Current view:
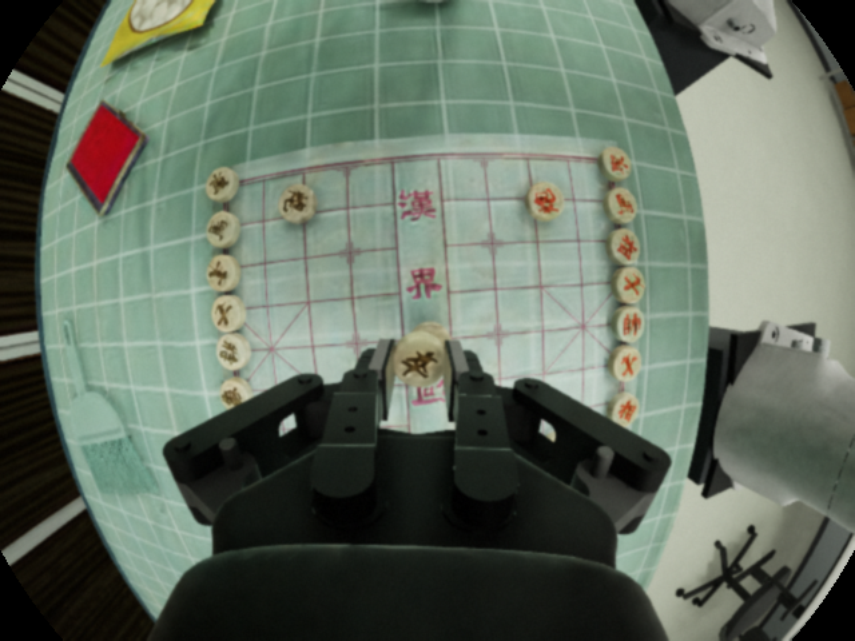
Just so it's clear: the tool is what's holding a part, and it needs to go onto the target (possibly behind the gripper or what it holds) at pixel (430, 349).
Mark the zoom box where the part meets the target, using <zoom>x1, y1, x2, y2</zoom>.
<zoom>360, 300, 500, 440</zoom>
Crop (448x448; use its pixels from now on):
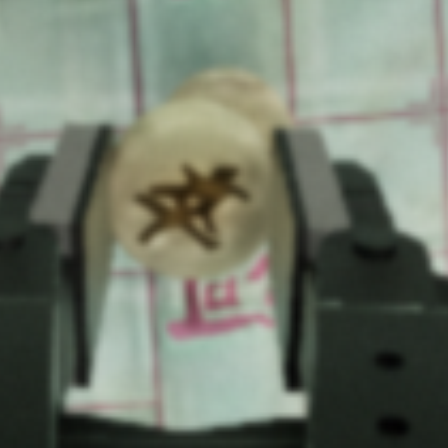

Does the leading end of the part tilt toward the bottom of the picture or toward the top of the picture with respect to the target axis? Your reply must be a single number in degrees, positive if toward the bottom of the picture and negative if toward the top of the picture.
-12

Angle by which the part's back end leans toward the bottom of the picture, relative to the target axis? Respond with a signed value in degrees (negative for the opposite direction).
+12

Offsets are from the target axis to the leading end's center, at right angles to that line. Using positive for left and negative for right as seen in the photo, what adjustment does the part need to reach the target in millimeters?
-5.8 mm

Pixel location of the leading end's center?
(191, 177)

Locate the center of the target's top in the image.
(228, 157)

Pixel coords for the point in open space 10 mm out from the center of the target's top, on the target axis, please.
(229, 168)

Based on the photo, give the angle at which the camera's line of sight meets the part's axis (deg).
23°

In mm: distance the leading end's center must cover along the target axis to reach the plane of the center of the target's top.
Unclear when looking along the axis: roughly 5 to 23 mm. A look from the side would help.

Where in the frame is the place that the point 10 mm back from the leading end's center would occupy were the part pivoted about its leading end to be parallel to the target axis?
(190, 190)

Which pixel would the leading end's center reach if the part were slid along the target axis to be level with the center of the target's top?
(193, 154)
